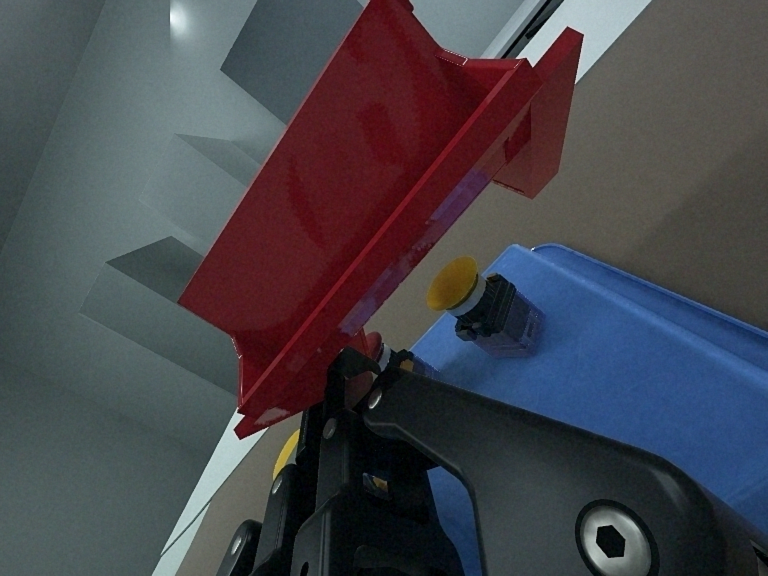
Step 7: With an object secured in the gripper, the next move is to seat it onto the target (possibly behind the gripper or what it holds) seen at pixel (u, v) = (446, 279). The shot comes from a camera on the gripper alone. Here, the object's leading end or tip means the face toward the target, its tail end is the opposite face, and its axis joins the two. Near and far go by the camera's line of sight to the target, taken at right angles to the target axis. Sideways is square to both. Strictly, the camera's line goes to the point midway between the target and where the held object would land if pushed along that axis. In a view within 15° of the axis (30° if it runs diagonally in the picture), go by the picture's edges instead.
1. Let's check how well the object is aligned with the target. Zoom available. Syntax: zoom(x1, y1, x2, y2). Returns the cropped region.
zoom(210, 80, 570, 440)
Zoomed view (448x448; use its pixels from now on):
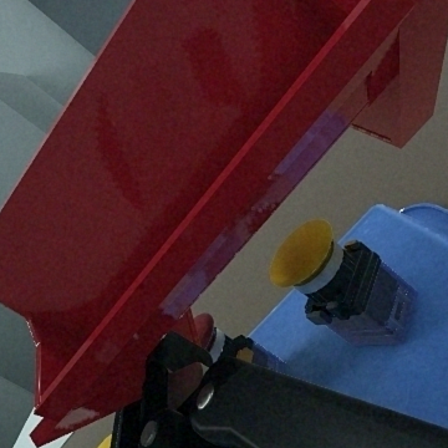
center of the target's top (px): [293, 248]
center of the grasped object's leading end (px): [234, 186]
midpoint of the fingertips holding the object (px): [168, 362]
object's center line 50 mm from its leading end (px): [144, 116]
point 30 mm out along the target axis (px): [247, 210]
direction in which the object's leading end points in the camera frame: [0.74, 0.47, 0.47]
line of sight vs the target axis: 66 deg
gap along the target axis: 42.2 mm
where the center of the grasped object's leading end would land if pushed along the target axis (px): [300, 240]

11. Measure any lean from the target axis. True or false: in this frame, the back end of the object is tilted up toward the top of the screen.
False

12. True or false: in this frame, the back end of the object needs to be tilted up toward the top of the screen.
True

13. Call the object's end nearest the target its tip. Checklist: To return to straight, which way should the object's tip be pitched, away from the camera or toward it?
The tip should be pitched 13° toward the camera.

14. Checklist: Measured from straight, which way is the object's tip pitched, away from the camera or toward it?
The tip is pitched 13° away from the camera.

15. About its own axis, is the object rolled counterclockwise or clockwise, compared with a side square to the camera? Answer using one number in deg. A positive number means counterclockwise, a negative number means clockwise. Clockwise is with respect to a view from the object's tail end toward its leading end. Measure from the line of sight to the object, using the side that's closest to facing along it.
-6

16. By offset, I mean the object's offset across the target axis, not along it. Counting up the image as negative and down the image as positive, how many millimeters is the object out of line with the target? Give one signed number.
-4.9 mm

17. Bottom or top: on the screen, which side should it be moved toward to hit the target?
bottom

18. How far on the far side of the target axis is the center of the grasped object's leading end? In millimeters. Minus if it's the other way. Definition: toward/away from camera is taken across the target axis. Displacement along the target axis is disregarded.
-0.1
